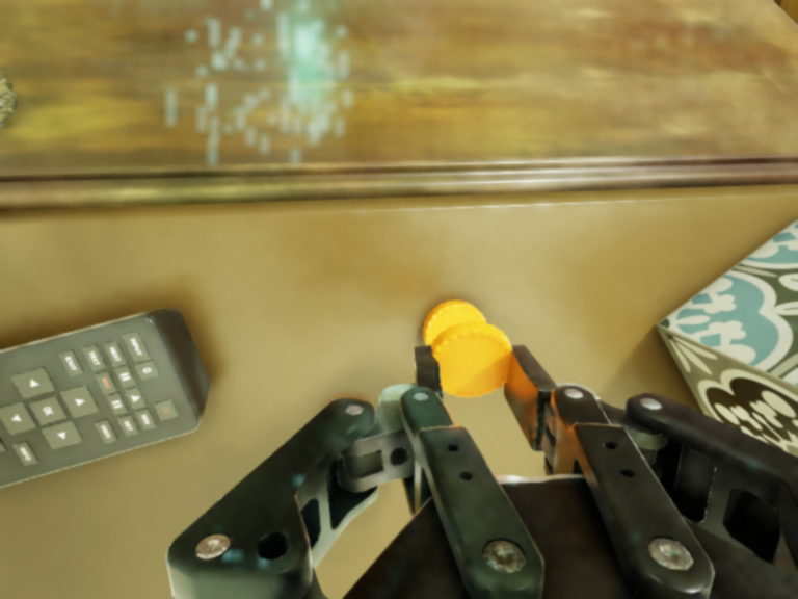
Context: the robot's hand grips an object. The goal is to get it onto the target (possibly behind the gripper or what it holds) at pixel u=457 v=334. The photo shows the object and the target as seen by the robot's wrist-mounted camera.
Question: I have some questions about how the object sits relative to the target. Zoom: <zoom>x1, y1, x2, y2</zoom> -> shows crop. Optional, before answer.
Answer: <zoom>310, 190, 540, 420</zoom>
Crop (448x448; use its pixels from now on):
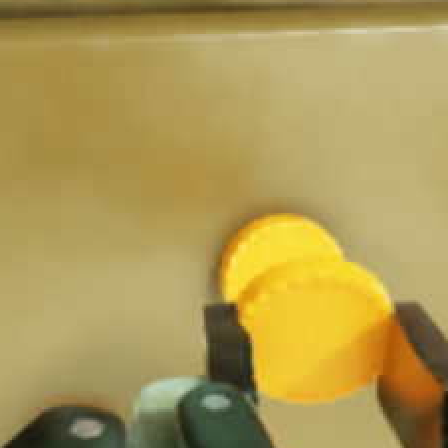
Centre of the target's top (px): (286, 281)
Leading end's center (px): (309, 321)
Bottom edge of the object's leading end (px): (303, 383)
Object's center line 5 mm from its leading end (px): (313, 337)
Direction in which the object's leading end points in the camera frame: [-0.01, -0.51, 0.86]
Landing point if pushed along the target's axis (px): (249, 248)
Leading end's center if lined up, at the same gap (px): (354, 361)

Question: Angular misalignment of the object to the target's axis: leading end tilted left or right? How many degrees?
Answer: 9° right

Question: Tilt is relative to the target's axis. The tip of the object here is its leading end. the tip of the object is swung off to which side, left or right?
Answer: right

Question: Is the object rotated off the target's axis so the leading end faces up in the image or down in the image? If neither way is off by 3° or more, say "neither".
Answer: Up

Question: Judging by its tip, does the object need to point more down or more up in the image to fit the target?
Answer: down

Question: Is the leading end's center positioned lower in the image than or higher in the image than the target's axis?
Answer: Higher

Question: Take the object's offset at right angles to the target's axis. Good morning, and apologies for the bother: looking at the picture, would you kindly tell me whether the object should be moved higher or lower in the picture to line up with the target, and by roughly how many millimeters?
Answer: Lower, by 9.4 mm
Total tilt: 17°
